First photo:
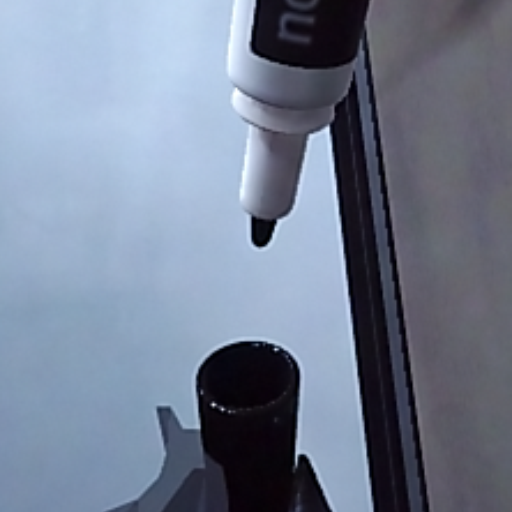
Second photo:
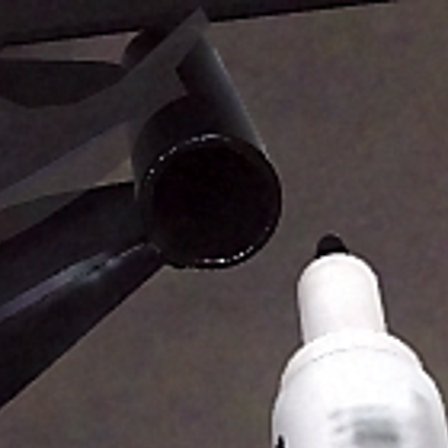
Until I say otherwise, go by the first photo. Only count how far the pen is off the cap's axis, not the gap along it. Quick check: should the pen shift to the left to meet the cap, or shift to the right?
It should shift to the left.

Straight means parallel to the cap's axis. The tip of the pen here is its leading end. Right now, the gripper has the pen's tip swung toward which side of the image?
Left

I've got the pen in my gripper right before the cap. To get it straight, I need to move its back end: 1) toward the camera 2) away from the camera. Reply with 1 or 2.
2

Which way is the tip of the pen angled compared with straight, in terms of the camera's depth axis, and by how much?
Away from the camera, 8°

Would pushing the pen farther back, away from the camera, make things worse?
Yes

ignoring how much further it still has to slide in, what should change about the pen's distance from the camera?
make it closer

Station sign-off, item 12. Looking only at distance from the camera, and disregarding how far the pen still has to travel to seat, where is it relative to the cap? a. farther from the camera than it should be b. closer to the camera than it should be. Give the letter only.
a
